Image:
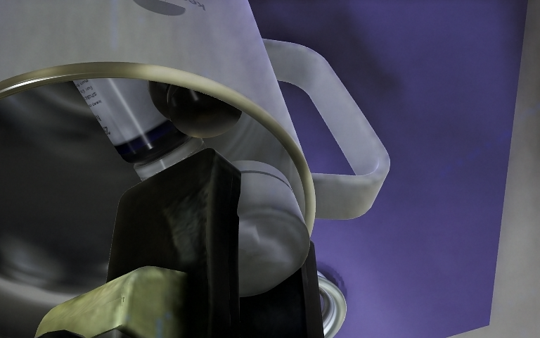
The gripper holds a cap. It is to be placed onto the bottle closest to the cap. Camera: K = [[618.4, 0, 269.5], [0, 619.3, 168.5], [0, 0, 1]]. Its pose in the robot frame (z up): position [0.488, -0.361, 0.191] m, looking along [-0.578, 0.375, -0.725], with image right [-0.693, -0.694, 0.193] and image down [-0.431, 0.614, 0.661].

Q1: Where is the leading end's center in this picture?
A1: x=235, y=205
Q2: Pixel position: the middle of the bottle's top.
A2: x=206, y=109
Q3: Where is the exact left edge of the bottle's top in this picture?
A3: x=169, y=116
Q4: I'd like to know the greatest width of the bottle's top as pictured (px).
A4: 74 px
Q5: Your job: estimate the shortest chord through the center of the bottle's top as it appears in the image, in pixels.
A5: 59 px
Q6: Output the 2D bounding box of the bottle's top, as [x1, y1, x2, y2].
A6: [169, 78, 243, 138]
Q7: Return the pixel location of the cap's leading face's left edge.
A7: x=179, y=219
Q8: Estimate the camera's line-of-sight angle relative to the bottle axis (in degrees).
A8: 36.8°
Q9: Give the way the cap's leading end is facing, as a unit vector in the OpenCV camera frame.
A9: [-0.25, -0.61, 0.75]
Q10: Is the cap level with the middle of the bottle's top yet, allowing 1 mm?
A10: No
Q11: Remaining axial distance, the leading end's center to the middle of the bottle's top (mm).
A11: 28.4 mm
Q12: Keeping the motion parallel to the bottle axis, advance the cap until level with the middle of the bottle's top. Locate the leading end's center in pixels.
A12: x=216, y=113
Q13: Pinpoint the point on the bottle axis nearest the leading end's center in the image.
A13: x=224, y=201
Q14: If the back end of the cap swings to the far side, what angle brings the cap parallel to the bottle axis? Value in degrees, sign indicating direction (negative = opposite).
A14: 3.1
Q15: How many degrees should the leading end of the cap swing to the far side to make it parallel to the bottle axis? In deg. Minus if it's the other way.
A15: -3.1
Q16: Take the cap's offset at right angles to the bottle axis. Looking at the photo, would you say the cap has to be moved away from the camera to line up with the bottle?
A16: No
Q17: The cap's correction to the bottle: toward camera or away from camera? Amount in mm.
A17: Toward camera, 1.7 mm.
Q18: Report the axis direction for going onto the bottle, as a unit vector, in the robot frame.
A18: [0.00, 0.00, -1.00]
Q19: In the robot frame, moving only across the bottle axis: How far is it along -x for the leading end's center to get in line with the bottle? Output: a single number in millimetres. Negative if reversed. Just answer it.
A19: -2.5
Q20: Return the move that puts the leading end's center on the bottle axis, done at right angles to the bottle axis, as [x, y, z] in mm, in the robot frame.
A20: [2.5, 0.3, 0.0]
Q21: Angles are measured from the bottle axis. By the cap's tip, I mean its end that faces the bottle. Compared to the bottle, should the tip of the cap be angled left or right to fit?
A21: Right.
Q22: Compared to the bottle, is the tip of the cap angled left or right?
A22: Left.
